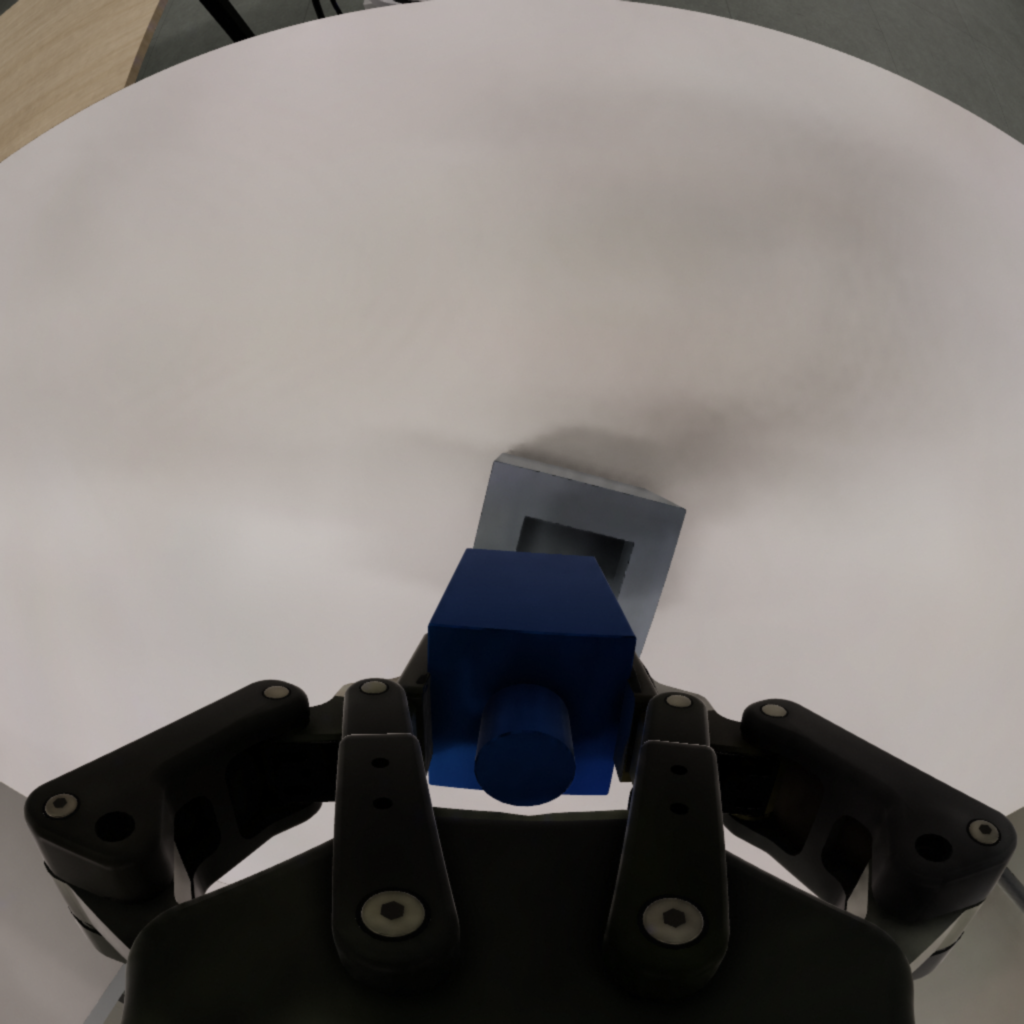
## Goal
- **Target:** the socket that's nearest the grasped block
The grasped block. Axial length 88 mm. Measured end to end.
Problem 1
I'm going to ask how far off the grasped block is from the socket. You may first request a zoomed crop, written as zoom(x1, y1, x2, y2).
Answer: zoom(290, 380, 740, 830)
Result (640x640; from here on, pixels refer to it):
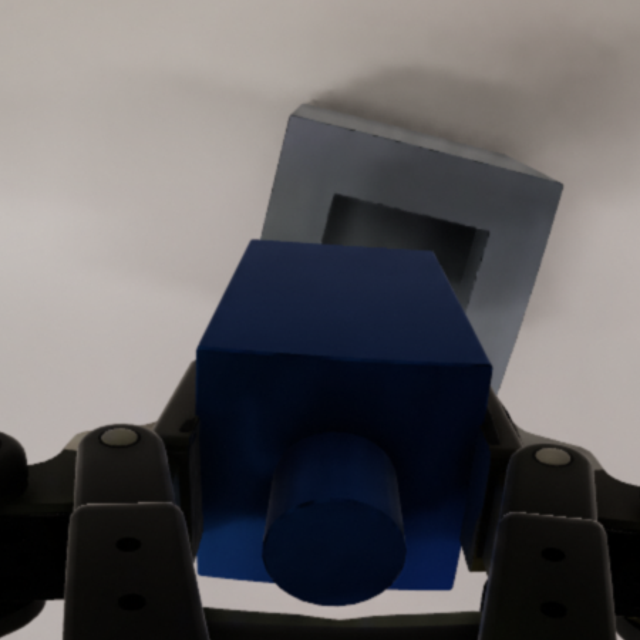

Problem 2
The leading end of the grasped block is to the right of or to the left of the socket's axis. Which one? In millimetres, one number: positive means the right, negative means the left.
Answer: -17.0

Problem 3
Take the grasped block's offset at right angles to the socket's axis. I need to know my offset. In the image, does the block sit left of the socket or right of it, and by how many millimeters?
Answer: Left of it, 17.0 mm

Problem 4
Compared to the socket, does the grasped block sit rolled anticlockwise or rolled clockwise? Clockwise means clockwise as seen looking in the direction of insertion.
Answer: anticlockwise

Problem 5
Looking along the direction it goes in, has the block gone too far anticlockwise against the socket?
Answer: Yes

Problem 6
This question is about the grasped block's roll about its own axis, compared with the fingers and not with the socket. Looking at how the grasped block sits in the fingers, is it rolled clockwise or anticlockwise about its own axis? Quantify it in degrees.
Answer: clockwise, 1.3°

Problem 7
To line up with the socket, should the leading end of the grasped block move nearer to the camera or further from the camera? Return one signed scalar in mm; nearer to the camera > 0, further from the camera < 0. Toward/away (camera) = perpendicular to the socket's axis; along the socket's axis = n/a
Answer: -7.4

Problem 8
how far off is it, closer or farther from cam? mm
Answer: closer, 7.4 mm

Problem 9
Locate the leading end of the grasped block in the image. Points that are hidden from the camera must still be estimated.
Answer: [335, 331]

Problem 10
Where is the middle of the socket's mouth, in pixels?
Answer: [392, 288]

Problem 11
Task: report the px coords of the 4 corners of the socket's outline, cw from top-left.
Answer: [333, 192], [489, 230], [445, 376], [295, 343]

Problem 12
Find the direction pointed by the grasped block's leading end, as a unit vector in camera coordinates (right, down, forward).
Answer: [0.03, -0.16, 0.99]

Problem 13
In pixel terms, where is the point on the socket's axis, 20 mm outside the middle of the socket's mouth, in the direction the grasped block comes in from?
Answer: [397, 308]

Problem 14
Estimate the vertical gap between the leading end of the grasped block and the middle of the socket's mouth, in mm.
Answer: 52.5 mm

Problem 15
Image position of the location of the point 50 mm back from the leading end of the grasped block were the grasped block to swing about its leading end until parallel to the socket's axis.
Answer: [335, 426]

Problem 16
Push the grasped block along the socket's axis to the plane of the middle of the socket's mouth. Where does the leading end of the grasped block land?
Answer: [335, 273]
